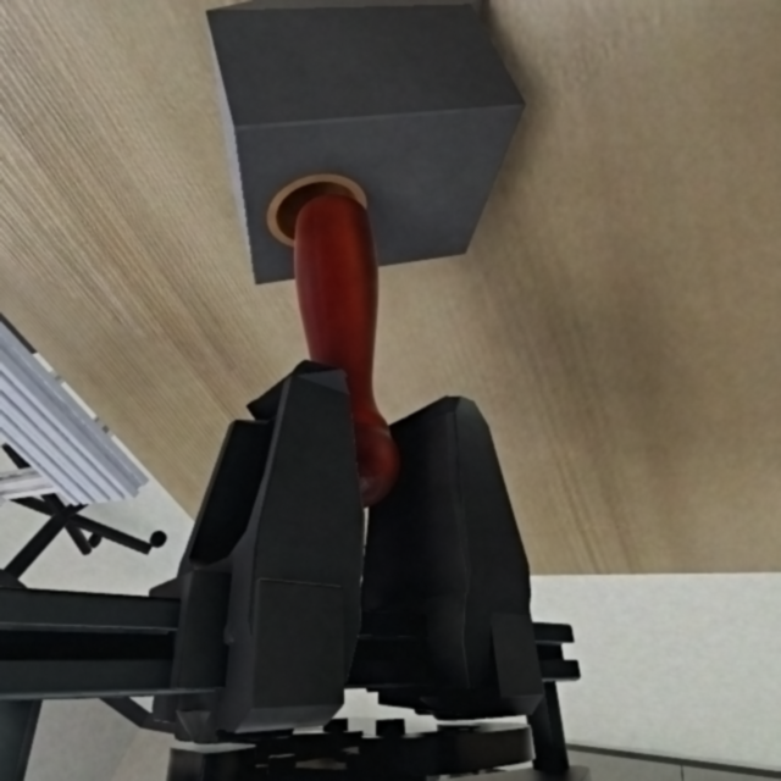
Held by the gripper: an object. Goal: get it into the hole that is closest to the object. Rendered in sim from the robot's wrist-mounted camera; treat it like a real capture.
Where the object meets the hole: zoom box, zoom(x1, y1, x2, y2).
zoom(190, 110, 510, 430)
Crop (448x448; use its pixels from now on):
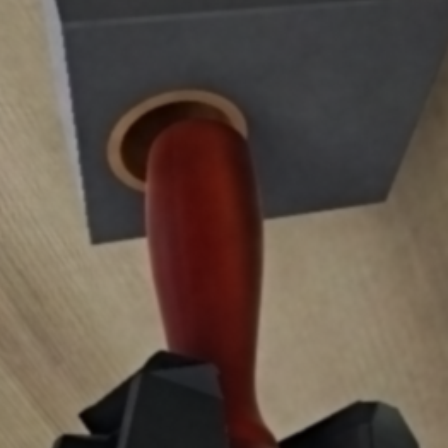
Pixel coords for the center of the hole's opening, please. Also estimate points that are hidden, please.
[178, 146]
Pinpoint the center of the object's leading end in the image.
[200, 158]
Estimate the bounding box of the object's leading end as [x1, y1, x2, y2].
[148, 115, 252, 196]
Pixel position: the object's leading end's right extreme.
[251, 149]
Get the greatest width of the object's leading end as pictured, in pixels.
104 px
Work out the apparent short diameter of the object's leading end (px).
81 px
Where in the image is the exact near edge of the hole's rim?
[164, 104]
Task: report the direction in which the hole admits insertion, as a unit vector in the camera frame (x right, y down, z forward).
[-0.28, -0.88, 0.38]
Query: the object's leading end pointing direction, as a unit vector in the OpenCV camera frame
[-0.10, -0.85, 0.52]
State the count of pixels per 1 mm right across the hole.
5.5
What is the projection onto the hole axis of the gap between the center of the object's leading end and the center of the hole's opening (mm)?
7.1 mm
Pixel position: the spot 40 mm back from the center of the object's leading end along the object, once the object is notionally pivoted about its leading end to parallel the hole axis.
[263, 357]
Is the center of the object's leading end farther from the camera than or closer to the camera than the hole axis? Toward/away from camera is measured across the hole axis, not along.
closer
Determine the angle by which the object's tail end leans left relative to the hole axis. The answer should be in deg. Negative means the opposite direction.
9.6
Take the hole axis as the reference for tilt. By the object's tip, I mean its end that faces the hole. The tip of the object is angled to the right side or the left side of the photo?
It is angled to the right side.
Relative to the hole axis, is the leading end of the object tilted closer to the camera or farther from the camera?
farther
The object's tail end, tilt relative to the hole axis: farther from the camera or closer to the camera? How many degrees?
closer, 8.8°
